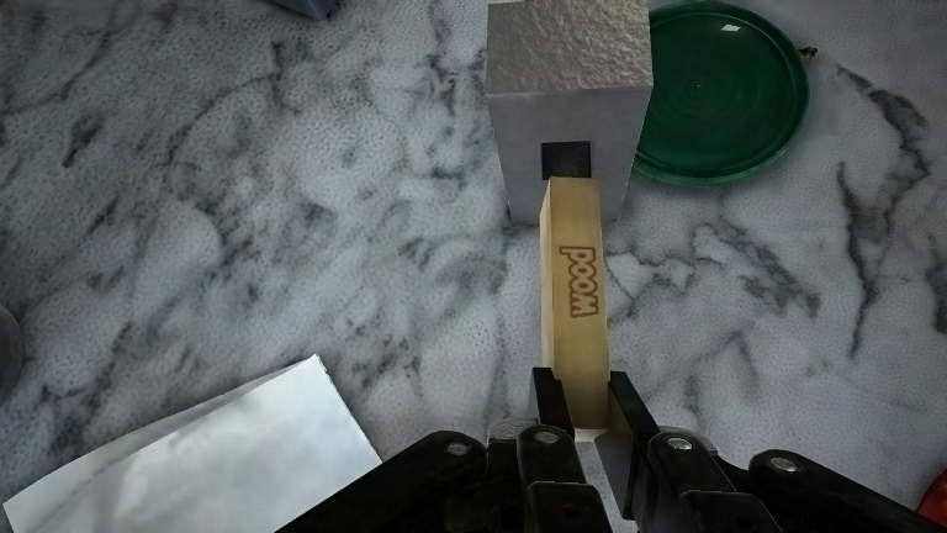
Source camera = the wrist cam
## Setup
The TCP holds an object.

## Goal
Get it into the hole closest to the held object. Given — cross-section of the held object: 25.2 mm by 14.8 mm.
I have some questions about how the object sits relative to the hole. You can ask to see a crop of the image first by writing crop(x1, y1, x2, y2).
crop(360, 63, 830, 533)
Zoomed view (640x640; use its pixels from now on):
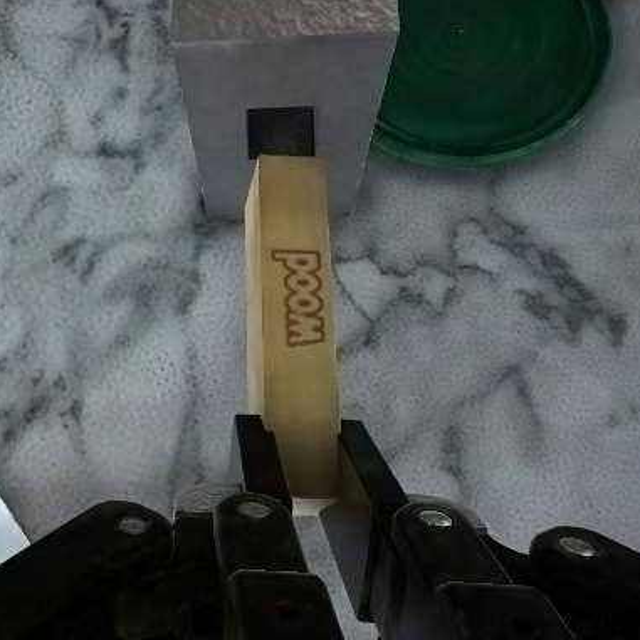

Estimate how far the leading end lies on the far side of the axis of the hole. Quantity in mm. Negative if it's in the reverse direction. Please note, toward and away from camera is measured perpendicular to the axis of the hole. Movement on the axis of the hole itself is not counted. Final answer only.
0.6

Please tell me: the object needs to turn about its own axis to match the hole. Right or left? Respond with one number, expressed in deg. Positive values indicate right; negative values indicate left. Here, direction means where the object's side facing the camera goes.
-9

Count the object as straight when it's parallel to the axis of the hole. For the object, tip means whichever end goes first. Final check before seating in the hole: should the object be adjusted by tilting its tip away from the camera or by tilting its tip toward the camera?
It should be adjusted by tilting its tip 7° toward the camera.

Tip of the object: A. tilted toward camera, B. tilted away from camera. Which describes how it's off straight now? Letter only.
B

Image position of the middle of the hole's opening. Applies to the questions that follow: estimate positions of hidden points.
(282, 134)

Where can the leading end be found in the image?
(282, 183)

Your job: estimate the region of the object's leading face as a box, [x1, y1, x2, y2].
[244, 153, 324, 209]

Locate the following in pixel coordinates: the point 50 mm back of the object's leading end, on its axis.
(289, 388)

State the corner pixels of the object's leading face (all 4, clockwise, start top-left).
(258, 153), (324, 156), (303, 209), (244, 207)

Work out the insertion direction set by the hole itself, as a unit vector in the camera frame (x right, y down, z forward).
[0.03, -0.96, 0.28]

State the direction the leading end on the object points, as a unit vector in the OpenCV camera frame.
[0.03, -0.92, 0.40]

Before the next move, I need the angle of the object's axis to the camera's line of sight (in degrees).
60°

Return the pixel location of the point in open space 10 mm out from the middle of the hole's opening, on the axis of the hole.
(282, 173)

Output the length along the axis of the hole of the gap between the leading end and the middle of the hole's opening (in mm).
12.3 mm

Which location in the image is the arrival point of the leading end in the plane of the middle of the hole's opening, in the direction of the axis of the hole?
(281, 136)

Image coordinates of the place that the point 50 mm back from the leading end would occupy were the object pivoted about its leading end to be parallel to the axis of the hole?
(286, 394)

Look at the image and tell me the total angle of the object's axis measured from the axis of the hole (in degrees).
7°
